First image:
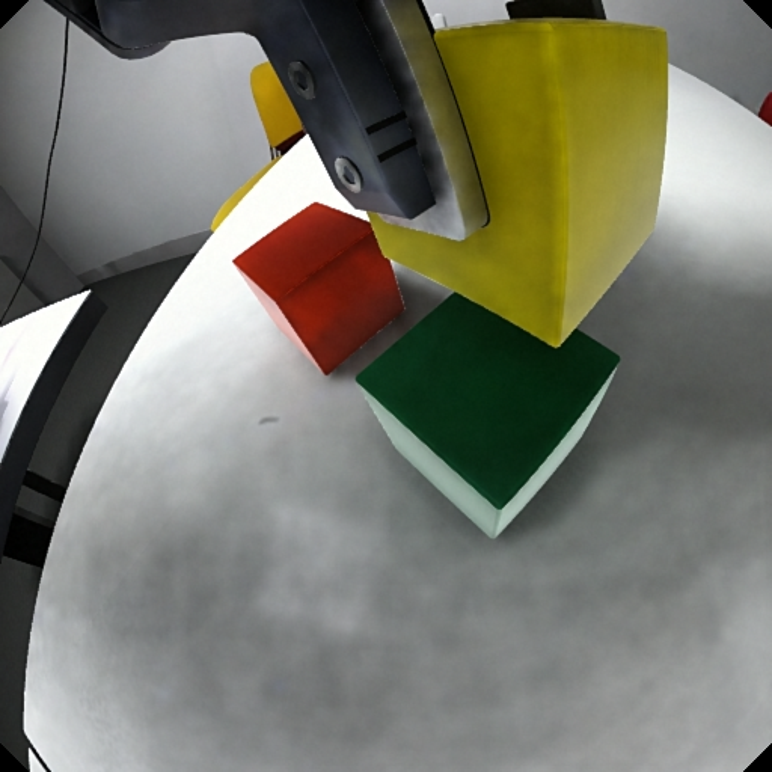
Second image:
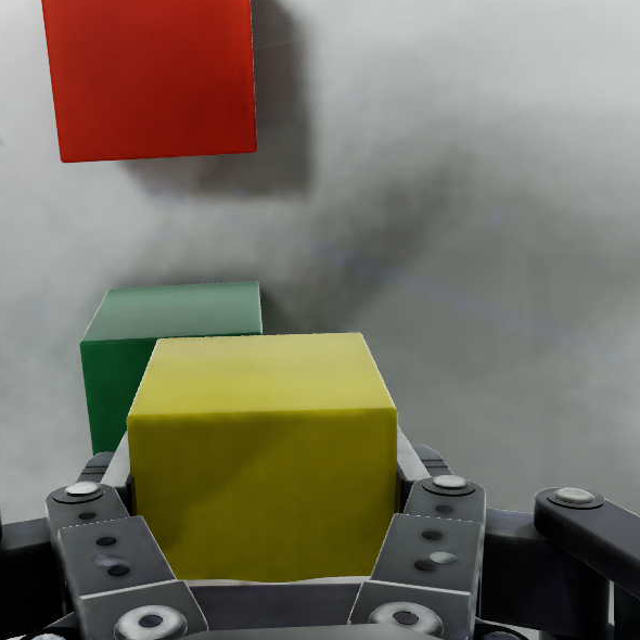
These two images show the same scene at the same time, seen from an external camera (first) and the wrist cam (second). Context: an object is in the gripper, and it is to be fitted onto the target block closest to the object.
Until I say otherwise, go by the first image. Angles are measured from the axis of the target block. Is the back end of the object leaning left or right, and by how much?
Left, 3°
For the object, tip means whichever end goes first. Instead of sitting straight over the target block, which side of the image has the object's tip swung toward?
Right
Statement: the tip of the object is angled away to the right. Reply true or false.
true
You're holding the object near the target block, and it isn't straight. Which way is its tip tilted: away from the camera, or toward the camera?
toward
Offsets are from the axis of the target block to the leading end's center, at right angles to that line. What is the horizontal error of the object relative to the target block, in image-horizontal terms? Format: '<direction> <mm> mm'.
right 8 mm
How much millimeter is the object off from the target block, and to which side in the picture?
8 mm to the right
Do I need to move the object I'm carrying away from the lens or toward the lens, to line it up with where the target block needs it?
I need to move it toward the lens.
